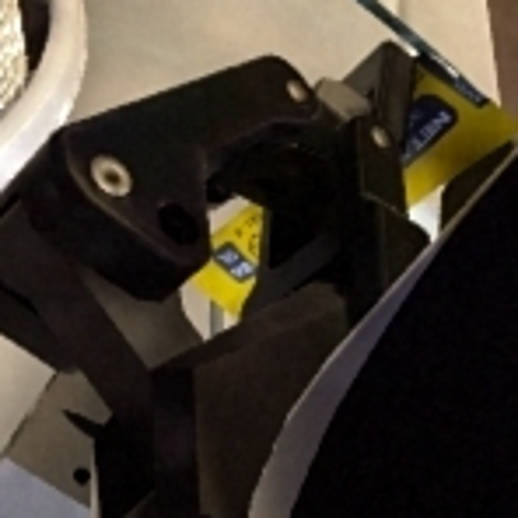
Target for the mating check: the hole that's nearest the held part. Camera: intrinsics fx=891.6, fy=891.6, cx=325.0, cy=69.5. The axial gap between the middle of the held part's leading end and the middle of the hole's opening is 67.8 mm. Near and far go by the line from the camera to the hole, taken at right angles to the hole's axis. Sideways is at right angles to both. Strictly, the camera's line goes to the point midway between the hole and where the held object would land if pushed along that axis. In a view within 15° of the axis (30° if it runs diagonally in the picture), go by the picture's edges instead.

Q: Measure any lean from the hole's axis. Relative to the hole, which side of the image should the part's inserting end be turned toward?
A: Right
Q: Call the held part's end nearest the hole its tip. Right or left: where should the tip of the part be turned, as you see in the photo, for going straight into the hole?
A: right
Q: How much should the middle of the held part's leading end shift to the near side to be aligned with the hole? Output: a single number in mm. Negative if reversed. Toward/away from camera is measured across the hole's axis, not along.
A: 2.0
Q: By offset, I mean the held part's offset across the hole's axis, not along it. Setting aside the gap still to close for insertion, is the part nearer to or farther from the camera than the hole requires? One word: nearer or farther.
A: farther
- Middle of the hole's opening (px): x=103, y=435
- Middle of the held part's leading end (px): x=212, y=299
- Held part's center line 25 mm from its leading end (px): x=268, y=254
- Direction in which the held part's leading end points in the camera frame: [-0.65, 0.59, 0.48]
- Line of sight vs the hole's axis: 38.0 deg
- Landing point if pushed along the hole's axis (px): x=106, y=431
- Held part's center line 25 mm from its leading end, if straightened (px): x=258, y=241
